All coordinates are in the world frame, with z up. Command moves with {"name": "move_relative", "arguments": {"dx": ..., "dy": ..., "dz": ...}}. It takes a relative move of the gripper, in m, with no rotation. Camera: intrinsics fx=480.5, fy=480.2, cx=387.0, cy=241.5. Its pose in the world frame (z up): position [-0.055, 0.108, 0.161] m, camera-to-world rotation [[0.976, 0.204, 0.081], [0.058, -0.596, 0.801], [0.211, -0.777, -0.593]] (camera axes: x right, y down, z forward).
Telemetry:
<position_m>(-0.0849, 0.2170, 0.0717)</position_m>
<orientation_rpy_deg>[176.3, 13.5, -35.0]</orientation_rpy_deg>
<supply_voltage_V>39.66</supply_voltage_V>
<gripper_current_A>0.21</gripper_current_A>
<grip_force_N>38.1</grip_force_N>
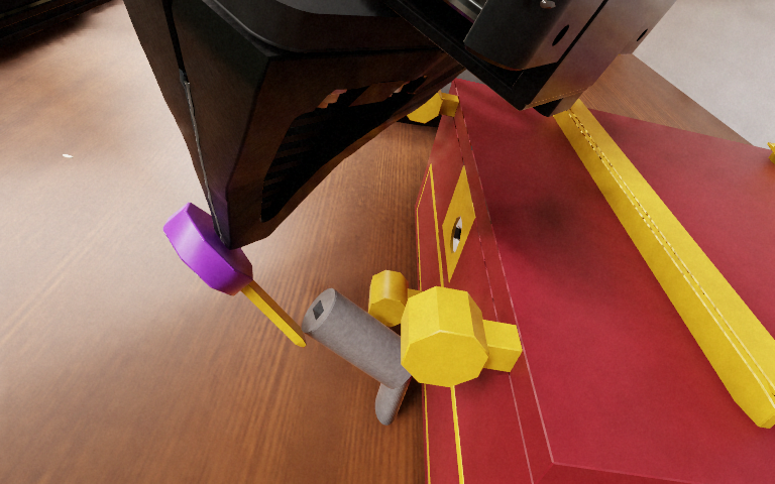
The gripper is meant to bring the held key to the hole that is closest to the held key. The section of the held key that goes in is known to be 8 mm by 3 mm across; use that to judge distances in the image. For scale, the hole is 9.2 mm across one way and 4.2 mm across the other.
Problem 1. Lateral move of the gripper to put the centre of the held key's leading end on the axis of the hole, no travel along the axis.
{"name": "move_relative", "arguments": {"dx": 0.0016, "dy": 0.0122, "dz": 0.0026}}

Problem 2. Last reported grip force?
38.1 N
